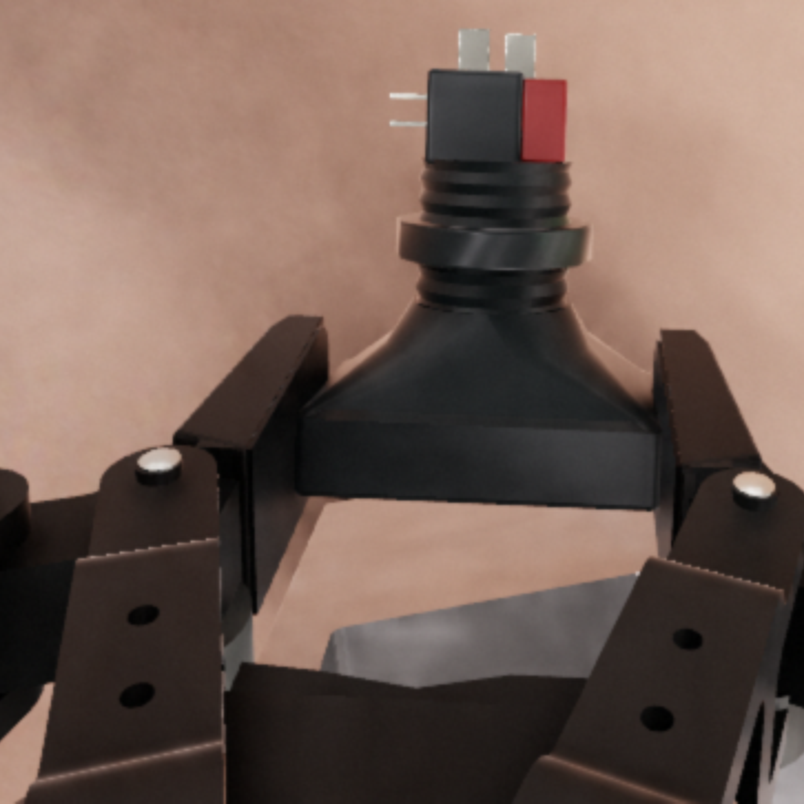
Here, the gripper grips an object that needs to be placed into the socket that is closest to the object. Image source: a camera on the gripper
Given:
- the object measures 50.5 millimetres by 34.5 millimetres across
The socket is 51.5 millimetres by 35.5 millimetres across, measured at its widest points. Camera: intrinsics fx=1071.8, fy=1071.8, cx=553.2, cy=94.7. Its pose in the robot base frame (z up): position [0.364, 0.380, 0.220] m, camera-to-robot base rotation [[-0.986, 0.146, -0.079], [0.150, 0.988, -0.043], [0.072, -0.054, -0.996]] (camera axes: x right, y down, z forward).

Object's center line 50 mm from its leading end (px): (498, 128)
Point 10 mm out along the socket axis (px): (492, 578)
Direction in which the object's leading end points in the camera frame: [-0.03, 1.00, -0.01]
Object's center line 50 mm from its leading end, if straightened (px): (437, 132)
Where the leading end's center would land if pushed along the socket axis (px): (508, 611)

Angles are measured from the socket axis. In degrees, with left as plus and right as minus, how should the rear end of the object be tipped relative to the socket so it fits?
+10°

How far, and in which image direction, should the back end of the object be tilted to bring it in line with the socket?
10° to the left

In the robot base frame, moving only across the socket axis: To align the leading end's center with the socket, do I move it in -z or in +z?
+z

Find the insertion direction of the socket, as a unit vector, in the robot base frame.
[0.00, 1.00, 0.00]

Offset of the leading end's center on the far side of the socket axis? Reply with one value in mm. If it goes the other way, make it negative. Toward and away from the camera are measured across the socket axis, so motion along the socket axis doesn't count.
12.4

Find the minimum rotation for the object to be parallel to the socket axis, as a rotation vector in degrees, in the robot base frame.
[2, 0, 10]

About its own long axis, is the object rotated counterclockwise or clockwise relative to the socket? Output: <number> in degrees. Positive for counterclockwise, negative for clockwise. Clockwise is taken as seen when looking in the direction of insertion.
-6

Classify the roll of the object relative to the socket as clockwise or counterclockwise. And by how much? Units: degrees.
Clockwise, 6°

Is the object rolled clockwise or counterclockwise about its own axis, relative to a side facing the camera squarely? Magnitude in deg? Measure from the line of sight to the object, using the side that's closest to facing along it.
Clockwise, 4°

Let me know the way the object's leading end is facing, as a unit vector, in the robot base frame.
[0.18, 0.98, -0.04]

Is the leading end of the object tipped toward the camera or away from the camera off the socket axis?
Away
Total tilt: 11°
